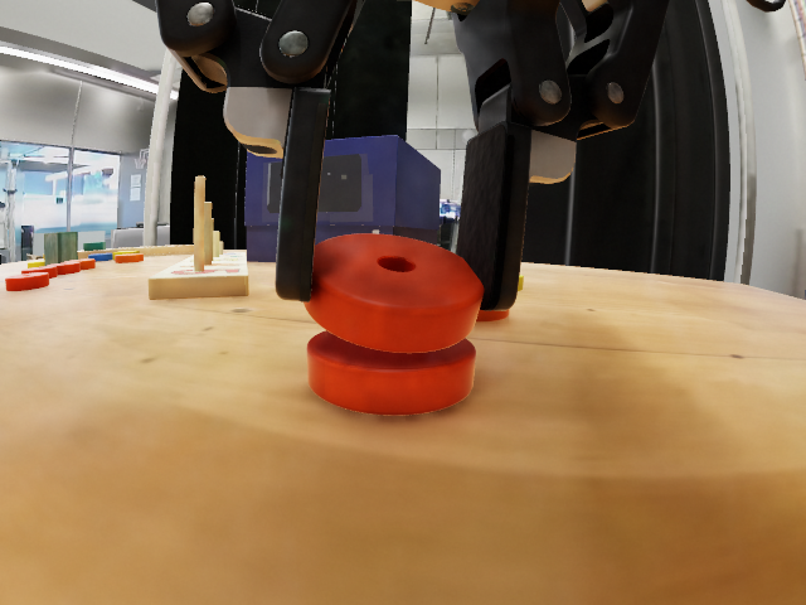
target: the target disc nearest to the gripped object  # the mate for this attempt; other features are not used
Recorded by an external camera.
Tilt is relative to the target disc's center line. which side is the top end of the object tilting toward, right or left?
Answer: right
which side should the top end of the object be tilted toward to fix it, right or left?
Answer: left
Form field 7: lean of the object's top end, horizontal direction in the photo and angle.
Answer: Right, 7°
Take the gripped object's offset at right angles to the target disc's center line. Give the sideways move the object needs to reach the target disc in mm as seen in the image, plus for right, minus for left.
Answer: +1 mm
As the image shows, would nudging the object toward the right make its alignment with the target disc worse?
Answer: No
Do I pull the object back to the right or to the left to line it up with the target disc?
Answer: right
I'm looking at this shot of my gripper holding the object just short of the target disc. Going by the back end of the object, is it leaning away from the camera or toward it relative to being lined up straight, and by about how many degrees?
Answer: Toward the camera, 18°
